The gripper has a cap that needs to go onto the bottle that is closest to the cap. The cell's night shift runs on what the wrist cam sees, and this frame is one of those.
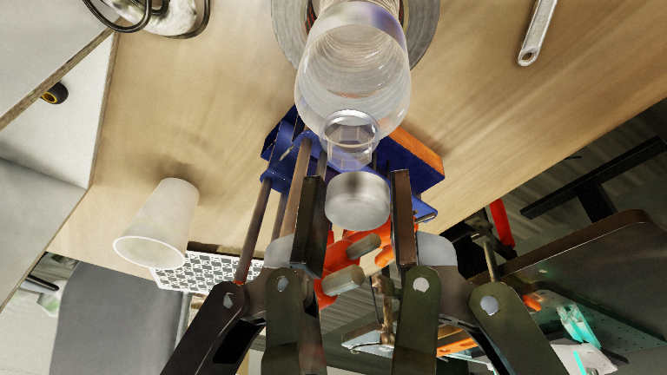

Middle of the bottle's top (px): (349, 155)
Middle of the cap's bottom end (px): (358, 191)
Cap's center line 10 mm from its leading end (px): (356, 212)
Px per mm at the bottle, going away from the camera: 1.6
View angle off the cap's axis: 53 degrees
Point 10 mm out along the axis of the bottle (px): (348, 170)
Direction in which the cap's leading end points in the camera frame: [0.10, -0.79, 0.60]
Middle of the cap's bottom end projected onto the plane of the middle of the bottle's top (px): (358, 155)
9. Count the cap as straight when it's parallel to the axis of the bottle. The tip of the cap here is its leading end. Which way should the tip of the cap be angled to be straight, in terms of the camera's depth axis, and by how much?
Away from the camera, 4°
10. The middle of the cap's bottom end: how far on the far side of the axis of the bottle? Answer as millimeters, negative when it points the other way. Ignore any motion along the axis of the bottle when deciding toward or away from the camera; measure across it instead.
0
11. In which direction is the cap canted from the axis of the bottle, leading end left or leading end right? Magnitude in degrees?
Right, 2 degrees
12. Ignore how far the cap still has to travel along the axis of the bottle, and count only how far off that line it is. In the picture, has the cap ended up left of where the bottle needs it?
No
